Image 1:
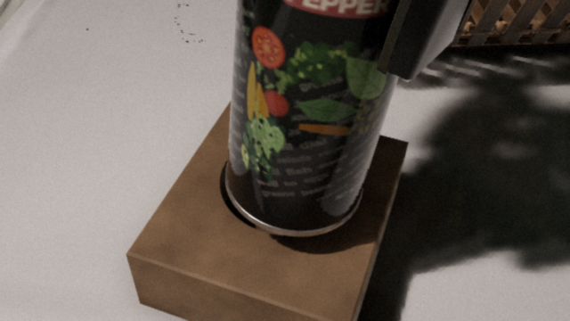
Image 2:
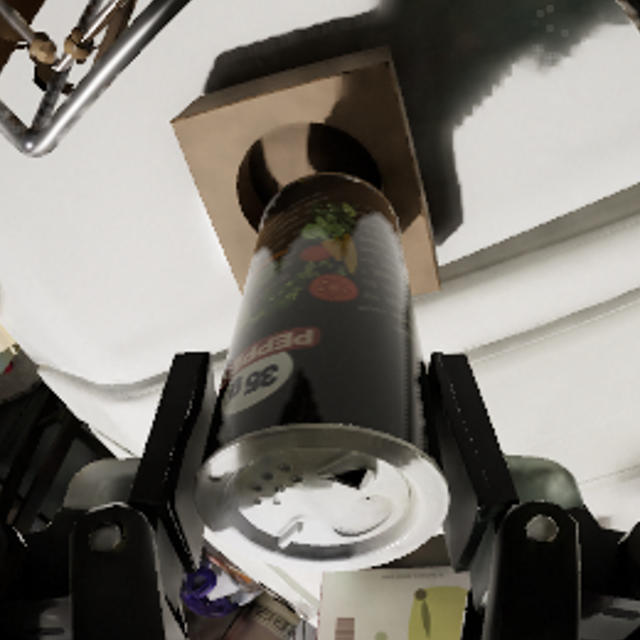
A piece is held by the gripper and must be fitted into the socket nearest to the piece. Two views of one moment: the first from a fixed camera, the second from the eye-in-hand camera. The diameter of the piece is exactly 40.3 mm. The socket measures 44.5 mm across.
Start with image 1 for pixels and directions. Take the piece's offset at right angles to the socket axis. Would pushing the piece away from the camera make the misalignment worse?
No
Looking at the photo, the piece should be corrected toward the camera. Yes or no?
No
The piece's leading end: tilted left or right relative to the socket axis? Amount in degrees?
5° left
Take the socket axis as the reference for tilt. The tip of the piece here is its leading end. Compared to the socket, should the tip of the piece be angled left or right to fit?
Right.
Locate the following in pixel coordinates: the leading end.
(293, 181)
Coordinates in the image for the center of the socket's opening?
(289, 180)
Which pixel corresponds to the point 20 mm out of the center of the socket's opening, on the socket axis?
(291, 134)
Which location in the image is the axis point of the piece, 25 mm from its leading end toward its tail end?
(305, 118)
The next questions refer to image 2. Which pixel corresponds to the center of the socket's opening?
(308, 192)
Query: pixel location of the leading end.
(329, 237)
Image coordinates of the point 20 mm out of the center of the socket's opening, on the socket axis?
(299, 223)
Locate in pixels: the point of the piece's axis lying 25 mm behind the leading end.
(328, 284)
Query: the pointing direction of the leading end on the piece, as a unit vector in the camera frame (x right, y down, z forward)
[0.03, -0.51, 0.86]
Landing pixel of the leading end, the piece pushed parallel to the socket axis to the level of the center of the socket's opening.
(333, 218)
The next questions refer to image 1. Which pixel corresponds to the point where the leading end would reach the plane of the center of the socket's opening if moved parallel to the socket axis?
(292, 206)
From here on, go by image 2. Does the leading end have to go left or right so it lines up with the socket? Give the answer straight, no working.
left
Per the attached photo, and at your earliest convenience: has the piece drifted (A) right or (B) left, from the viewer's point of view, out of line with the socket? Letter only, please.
A
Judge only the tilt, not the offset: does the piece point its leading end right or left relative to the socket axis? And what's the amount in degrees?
4° left
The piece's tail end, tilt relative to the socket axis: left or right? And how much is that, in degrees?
4° right
